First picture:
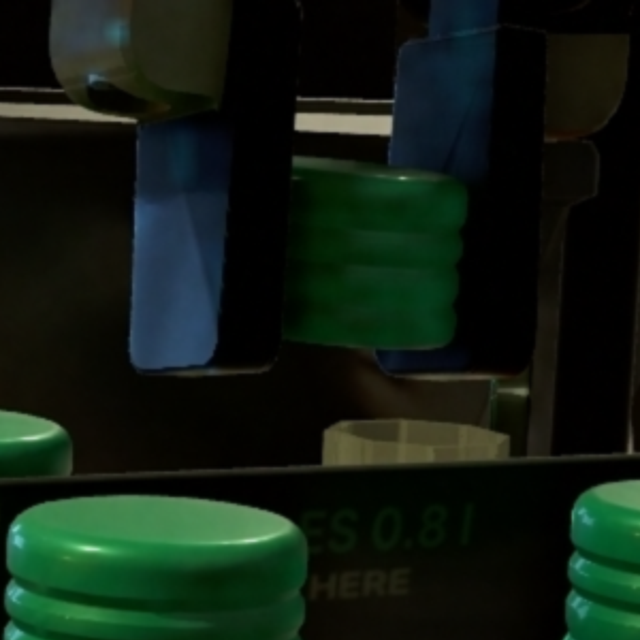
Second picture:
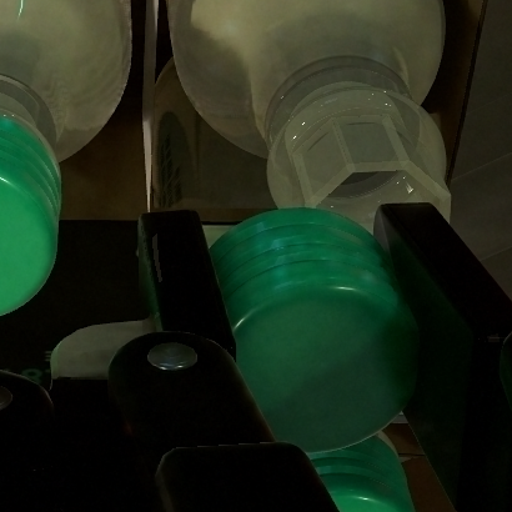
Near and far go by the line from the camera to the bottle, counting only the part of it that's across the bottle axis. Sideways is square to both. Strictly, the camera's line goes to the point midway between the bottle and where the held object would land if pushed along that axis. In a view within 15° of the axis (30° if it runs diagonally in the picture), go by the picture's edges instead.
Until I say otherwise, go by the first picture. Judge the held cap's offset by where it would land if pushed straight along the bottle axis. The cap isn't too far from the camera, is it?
No, it isn't.
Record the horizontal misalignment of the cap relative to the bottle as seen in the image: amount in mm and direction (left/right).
9.7 mm left
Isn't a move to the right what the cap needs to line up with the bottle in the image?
Yes
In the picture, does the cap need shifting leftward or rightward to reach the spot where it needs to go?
It needs shifting rightward.
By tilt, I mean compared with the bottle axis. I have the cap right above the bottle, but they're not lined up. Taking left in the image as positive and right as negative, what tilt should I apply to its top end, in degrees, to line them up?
3°
